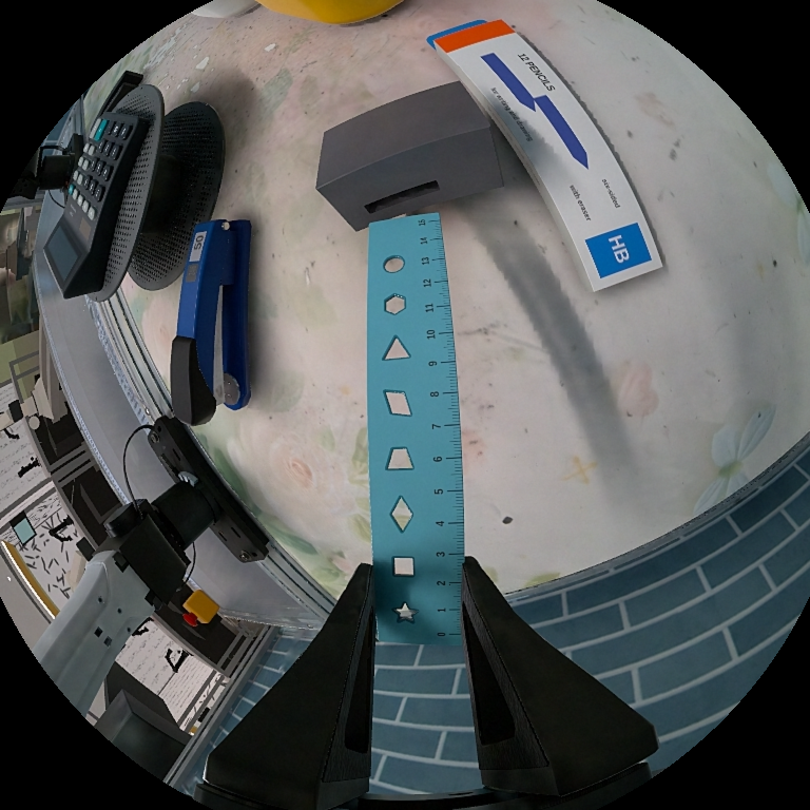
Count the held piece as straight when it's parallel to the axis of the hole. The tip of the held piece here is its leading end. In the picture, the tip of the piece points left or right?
right

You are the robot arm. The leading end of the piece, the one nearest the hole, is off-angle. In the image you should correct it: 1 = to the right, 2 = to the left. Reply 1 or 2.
2

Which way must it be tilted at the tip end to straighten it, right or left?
left

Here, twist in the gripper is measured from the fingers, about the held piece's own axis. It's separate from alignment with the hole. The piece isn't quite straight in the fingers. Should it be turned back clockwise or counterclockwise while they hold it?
It should be turned back clockwise, 11 degrees.

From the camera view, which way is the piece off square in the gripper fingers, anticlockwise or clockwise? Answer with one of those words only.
anticlockwise

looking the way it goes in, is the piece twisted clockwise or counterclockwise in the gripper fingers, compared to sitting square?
counterclockwise

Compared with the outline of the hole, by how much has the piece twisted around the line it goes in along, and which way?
Clockwise, 11°.

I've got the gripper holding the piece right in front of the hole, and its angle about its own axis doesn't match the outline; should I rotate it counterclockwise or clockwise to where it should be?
Rotate it 11° counterclockwise.

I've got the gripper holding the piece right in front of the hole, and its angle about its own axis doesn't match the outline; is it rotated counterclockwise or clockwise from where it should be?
It's rotated 11° clockwise from where it should be.
